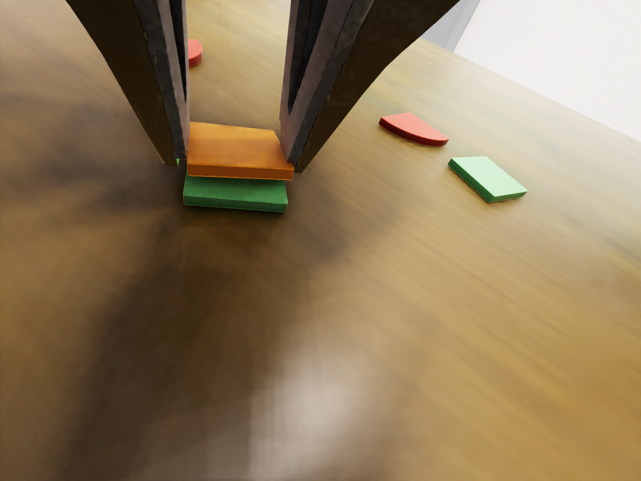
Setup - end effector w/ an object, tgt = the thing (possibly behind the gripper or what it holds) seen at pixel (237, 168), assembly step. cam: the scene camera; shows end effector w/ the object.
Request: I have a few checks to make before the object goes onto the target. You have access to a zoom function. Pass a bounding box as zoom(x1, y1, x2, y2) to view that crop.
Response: zoom(140, 50, 320, 230)
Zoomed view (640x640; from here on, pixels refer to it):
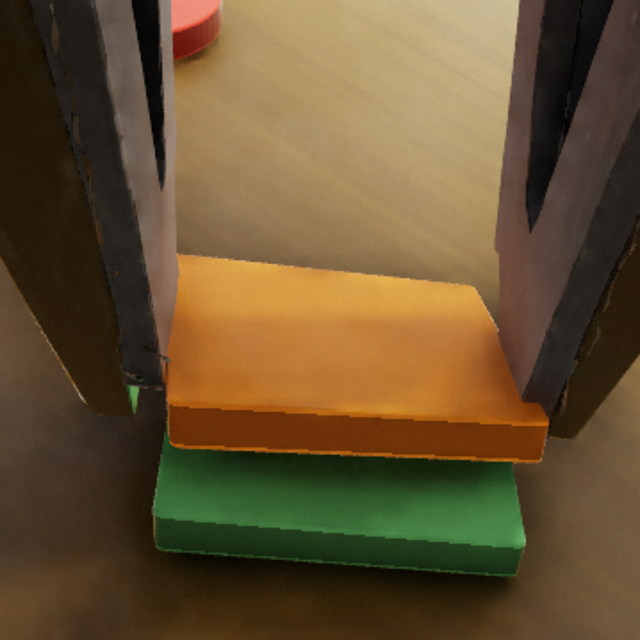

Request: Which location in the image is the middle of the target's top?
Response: [347, 422]

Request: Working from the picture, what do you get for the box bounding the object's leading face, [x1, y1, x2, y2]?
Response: [162, 293, 543, 464]

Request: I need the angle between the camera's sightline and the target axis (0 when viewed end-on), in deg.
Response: 55 degrees

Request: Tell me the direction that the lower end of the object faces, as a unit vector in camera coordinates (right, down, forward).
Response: [-0.23, 0.76, 0.61]

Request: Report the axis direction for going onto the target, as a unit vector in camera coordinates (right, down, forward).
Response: [-0.27, 0.66, 0.70]

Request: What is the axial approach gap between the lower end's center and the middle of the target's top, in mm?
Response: 2.3 mm

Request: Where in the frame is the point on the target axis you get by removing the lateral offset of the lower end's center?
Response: [350, 396]

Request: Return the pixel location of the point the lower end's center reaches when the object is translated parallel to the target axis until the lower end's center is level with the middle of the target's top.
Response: [342, 400]

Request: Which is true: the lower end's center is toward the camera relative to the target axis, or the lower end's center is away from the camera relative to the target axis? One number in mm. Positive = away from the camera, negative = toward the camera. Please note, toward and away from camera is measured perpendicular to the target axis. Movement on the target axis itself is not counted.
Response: 2.7

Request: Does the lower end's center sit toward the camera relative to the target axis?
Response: no

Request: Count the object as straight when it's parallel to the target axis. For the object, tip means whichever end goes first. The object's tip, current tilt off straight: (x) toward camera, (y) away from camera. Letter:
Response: x

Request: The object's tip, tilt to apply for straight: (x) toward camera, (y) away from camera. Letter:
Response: y

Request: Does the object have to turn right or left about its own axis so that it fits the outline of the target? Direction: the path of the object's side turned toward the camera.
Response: left

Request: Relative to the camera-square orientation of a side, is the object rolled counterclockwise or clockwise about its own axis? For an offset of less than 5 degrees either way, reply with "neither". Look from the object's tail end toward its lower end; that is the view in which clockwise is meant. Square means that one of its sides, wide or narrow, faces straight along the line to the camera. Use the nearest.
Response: counterclockwise

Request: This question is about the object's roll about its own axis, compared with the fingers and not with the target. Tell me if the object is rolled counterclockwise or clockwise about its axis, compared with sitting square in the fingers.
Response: counterclockwise

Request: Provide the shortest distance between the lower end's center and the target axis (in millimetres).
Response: 2.7 mm
